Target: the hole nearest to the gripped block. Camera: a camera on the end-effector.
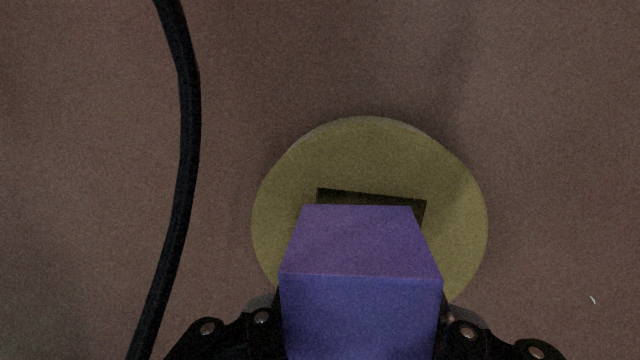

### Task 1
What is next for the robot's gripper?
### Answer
Roll the gripped block 7 degrees clockwise, as seen from its tail end. Move the gripped block 6 mm right. Then push it straight in.
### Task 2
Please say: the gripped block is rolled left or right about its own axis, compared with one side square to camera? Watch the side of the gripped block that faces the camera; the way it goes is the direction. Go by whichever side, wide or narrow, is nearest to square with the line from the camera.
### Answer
right
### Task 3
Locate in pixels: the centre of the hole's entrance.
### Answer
[363, 241]
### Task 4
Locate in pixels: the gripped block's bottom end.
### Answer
[355, 249]
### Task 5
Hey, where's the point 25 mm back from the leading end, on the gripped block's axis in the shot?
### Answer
[355, 277]
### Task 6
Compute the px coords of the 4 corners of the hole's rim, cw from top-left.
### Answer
[316, 187], [427, 200], [405, 290], [309, 276]
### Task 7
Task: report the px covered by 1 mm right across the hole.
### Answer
1.6
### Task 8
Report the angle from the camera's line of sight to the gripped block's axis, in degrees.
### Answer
35
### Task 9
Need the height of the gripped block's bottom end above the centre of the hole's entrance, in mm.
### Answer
9
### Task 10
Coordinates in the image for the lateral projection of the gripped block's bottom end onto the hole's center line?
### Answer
[364, 249]
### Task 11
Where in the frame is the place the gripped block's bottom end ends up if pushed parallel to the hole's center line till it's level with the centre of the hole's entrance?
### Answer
[354, 241]
